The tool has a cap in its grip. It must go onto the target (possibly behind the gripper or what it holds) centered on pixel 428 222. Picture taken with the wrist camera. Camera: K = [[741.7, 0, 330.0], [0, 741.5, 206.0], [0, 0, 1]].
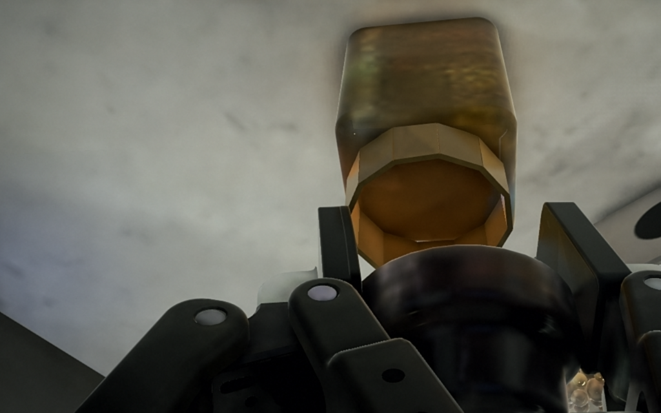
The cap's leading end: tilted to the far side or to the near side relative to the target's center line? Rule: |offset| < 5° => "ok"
Near side
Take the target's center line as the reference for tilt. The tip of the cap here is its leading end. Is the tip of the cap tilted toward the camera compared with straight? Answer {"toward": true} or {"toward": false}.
{"toward": true}
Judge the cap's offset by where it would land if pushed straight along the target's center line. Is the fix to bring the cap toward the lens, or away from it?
Toward the lens, 3.5 mm.
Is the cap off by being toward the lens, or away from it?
Away from the lens, 3.5 mm.
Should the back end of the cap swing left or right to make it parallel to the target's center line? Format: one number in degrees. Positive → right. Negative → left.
-1
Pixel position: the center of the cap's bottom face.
(456, 307)
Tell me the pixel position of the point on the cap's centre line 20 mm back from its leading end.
(466, 392)
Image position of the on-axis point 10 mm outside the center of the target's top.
(430, 251)
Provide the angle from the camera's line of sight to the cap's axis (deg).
53°
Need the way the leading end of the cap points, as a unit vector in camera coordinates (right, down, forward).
[0.03, -0.71, 0.70]
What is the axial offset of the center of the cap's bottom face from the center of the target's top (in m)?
0.0241 m
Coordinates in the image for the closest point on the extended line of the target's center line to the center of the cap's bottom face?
(433, 296)
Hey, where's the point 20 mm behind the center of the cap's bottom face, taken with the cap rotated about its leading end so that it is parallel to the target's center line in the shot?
(464, 384)
